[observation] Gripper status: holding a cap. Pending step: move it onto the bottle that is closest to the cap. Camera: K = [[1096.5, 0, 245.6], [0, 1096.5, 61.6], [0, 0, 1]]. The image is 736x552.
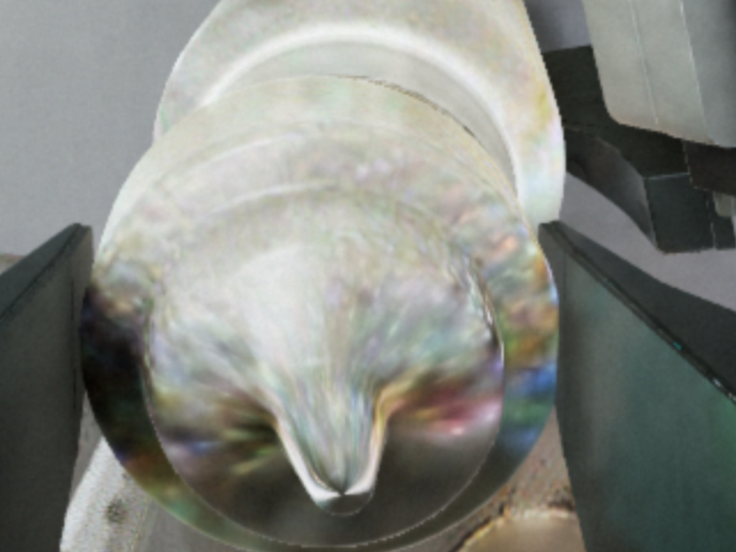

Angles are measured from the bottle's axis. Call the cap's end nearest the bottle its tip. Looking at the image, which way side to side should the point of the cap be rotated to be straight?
Right
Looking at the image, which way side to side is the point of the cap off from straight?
Left
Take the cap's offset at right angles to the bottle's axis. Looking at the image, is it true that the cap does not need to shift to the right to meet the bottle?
No
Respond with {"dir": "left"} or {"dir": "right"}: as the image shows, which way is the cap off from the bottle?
{"dir": "left"}
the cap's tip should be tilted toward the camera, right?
yes
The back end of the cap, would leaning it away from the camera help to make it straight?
Yes
